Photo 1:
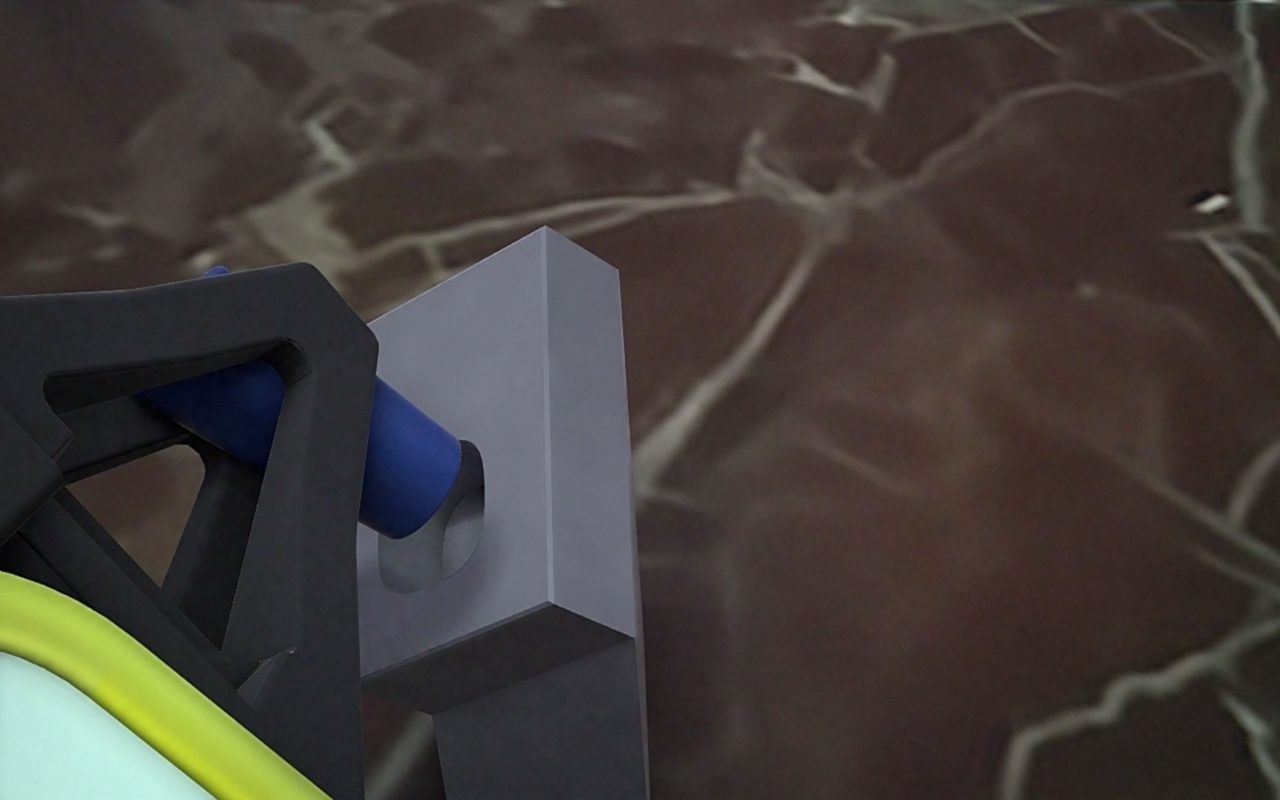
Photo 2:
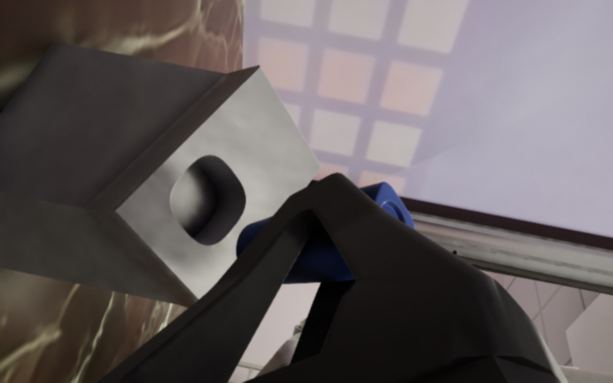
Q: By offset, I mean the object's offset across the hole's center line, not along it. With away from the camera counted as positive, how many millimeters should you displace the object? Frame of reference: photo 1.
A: 13.9 mm
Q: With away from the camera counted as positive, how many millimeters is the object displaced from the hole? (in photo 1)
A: -13.9 mm
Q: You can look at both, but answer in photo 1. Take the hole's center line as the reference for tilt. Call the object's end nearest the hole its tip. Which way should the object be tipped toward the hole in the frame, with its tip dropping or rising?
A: rising
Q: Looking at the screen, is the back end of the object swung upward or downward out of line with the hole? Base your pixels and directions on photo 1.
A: upward
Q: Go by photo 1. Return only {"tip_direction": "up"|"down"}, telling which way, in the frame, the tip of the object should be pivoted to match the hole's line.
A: {"tip_direction": "up"}
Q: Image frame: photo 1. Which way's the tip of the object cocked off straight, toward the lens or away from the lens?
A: Toward
